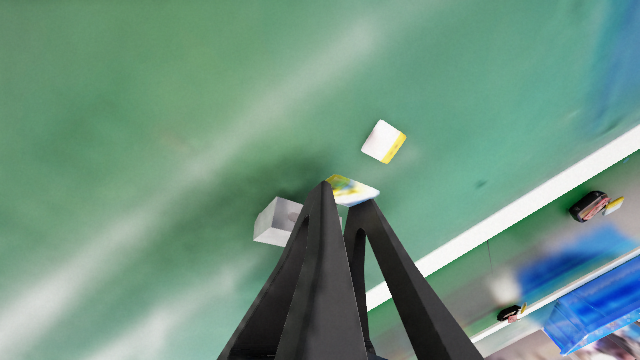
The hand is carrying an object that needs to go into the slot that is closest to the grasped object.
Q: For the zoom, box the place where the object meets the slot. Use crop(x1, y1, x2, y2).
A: crop(230, 120, 370, 260)
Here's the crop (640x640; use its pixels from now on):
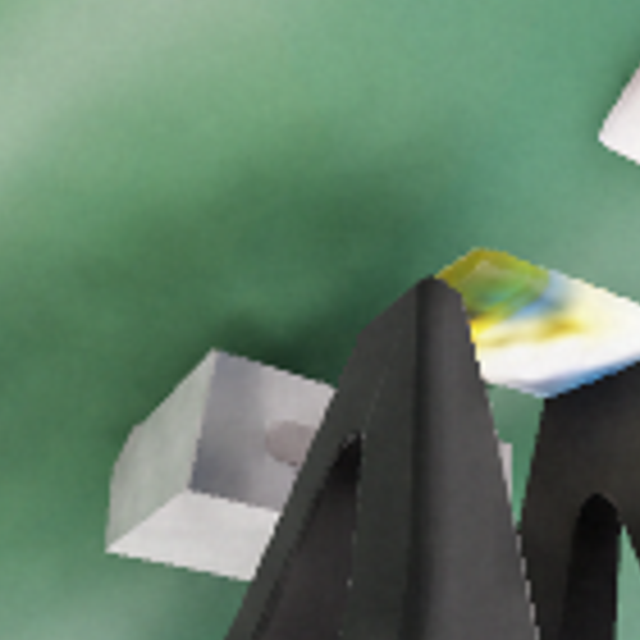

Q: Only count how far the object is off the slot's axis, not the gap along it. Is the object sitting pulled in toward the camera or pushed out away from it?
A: Pushed out away from the camera, 4.6 mm.

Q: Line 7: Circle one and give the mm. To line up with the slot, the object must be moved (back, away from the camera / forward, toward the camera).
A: Forward, toward the camera, 4.6 mm

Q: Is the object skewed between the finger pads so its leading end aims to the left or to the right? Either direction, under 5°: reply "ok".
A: ok

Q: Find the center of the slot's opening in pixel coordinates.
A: (360, 462)

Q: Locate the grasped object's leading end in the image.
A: (462, 362)

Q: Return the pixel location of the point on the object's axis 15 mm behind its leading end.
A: (544, 318)

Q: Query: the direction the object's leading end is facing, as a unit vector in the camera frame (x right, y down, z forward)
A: [-0.49, 0.37, 0.79]

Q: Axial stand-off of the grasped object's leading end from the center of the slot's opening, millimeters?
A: 20.5 mm

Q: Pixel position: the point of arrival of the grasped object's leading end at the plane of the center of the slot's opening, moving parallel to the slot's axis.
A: (371, 420)
